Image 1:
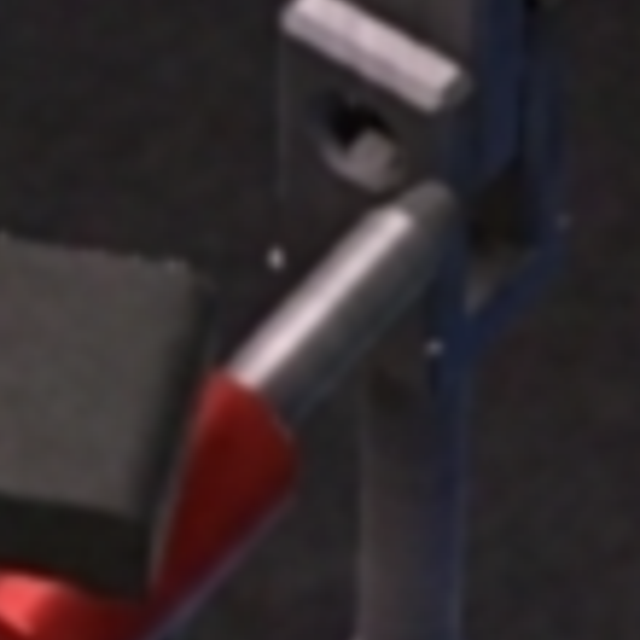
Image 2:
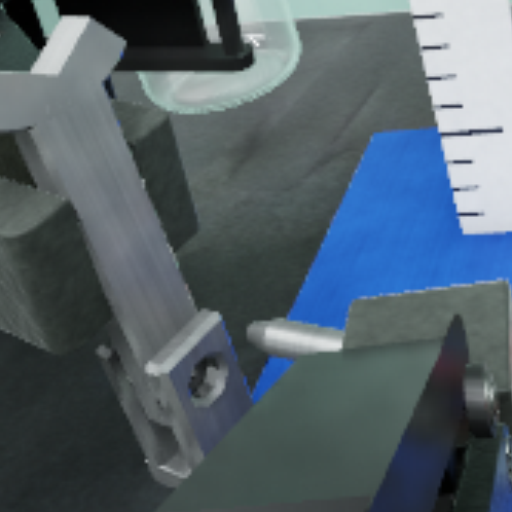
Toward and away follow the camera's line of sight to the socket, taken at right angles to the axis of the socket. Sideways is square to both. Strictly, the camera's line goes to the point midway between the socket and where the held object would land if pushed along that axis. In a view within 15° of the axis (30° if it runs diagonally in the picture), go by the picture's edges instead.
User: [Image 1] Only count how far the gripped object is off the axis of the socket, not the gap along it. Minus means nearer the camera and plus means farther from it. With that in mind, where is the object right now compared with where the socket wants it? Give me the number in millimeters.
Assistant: -5 mm

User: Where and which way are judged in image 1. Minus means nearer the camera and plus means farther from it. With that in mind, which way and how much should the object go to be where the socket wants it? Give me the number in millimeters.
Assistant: +5 mm

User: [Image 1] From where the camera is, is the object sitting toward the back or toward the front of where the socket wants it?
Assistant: front

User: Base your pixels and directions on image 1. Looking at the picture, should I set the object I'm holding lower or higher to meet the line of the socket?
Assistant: higher

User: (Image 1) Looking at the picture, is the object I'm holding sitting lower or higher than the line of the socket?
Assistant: lower

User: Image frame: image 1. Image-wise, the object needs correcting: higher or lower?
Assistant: Higher

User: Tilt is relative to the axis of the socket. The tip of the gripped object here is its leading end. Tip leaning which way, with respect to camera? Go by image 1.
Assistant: Away from the camera.

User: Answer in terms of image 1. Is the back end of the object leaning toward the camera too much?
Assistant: Yes
